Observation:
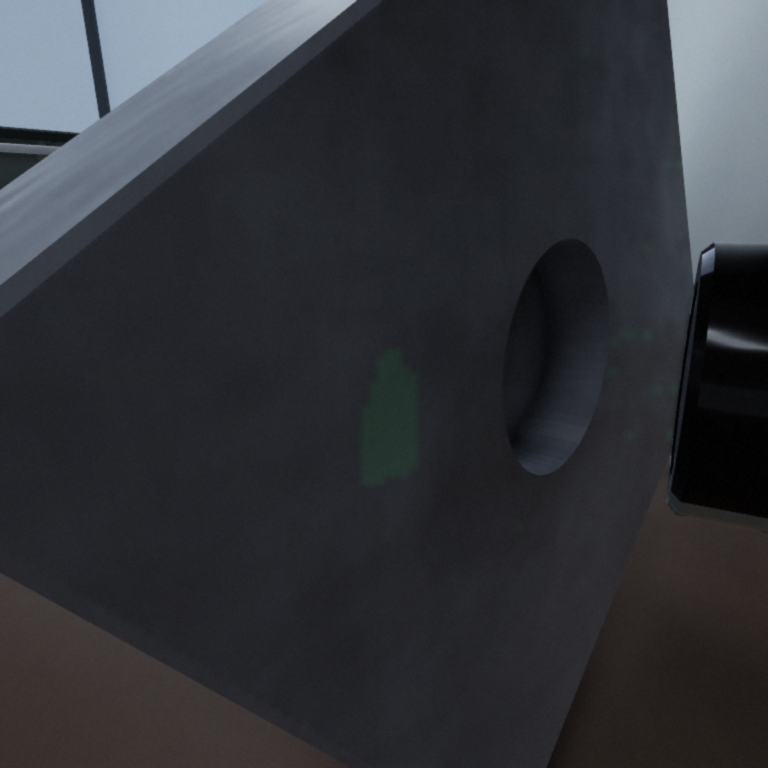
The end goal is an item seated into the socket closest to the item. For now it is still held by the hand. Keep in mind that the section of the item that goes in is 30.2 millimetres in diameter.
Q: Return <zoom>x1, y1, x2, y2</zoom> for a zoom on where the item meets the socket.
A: <zoom>368, 120, 768, 520</zoom>
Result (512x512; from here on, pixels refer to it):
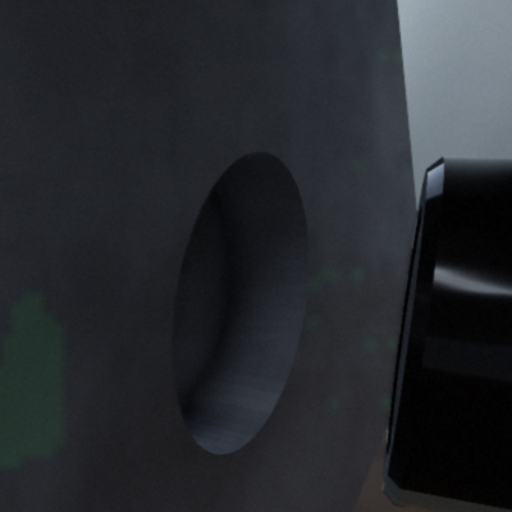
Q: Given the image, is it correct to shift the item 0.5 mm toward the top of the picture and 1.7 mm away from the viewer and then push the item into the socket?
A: Not yet. Swing the item's tail end 15 degrees toward the viewer, pivoting on its leading end. Then make that move, and guide it straight in.
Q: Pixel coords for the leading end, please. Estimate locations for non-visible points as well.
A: (403, 332)
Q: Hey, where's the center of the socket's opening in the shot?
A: (250, 306)
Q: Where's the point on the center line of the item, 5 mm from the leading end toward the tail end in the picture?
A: (469, 339)
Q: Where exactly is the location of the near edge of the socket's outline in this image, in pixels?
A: (175, 296)
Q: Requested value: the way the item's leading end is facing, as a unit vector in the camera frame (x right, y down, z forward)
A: [-0.89, -0.12, 0.44]
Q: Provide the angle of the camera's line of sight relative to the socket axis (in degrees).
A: 66
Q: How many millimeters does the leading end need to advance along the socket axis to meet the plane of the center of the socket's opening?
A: 15.1 mm
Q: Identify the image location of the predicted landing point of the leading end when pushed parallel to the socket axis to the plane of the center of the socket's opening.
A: (242, 310)
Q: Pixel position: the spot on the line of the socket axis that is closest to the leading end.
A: (409, 327)
